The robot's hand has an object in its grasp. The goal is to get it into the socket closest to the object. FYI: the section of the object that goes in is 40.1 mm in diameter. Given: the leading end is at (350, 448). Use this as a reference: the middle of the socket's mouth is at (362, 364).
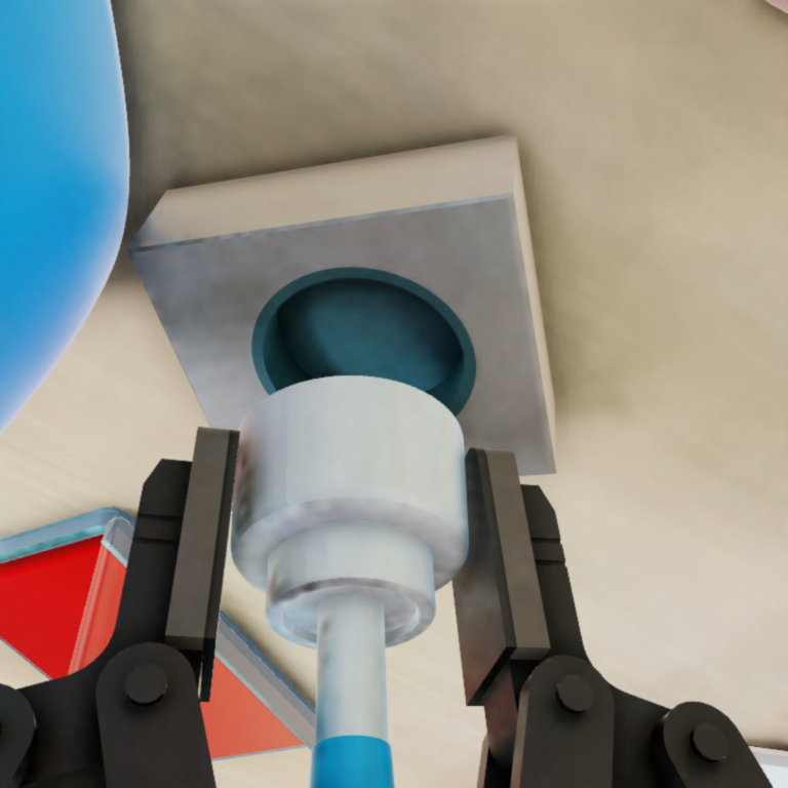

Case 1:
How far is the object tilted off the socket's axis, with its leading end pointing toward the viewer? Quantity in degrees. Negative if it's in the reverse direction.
8
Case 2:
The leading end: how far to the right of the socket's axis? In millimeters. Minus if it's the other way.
1.3
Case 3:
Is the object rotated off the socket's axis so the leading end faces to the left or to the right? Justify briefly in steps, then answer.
Leading end at (350, 448)
50 mm back along its center line: (353, 735)
If it were straight, that would be at (290, 705)
The difference has a component of 71.2 px to the right
At about 7.29 px/mm, that's 71.2 / 7.29 = 9.8 mm
Its tail end leans asin(9.8 / 50) = 11° that way, so its leading end points to the left
So: Left
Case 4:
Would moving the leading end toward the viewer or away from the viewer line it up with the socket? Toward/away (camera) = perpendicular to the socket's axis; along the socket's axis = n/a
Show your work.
Leading end at (350, 448), socket at (362, 364)
Gap along the axis ≈ 27.6 mm
Pushed straight in, it lands at (372, 353)
Its miss has a component of 12.7 px toward the viewer
Scale that way ≈ 3.86 px/mm
Offset = 12.7 / 3.86 = 3.3 mm
So: Away
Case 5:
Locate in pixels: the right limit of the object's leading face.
(460, 456)
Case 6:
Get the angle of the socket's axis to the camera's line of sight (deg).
39°
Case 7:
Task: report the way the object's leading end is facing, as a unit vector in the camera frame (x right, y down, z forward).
[-0.04, -0.77, 0.64]
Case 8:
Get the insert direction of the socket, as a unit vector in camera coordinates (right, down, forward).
[0.12, -0.64, 0.76]
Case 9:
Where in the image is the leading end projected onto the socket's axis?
(339, 459)
